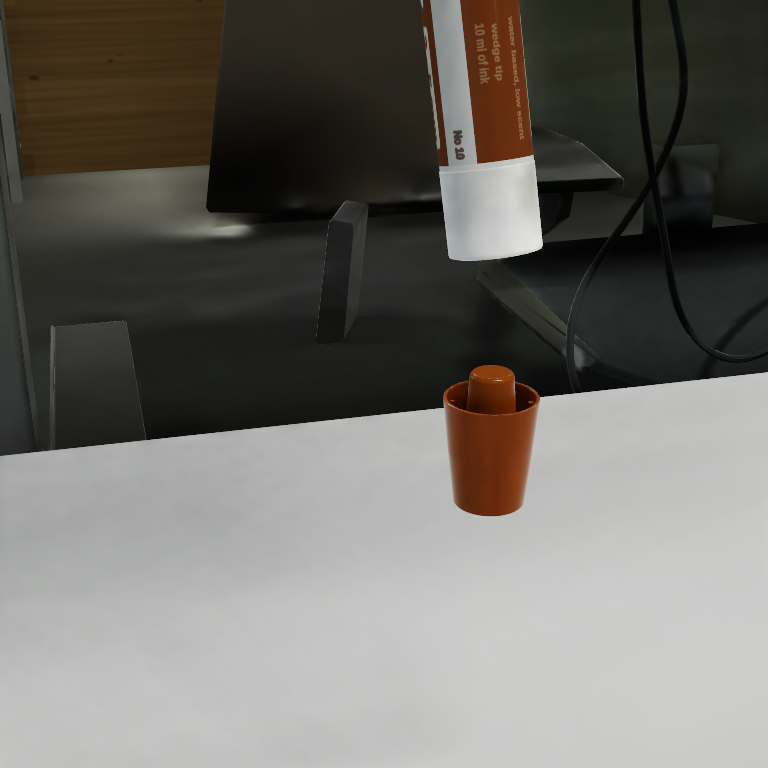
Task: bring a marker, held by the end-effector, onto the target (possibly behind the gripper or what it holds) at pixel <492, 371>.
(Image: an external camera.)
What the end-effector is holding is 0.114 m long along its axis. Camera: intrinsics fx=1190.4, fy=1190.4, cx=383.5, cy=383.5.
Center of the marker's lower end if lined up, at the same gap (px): [495, 252]
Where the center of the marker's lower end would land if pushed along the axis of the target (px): [492, 371]
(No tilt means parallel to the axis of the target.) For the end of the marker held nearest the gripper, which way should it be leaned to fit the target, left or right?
right
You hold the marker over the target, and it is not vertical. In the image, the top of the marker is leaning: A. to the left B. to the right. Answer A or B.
A
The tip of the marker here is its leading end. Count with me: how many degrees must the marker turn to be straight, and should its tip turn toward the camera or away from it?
8 degrees, away from the camera.
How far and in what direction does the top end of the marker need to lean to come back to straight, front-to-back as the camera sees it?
8° toward the camera
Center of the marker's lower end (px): [495, 252]
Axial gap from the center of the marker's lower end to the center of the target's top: 24.1 mm
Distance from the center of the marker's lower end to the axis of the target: 0.2 mm
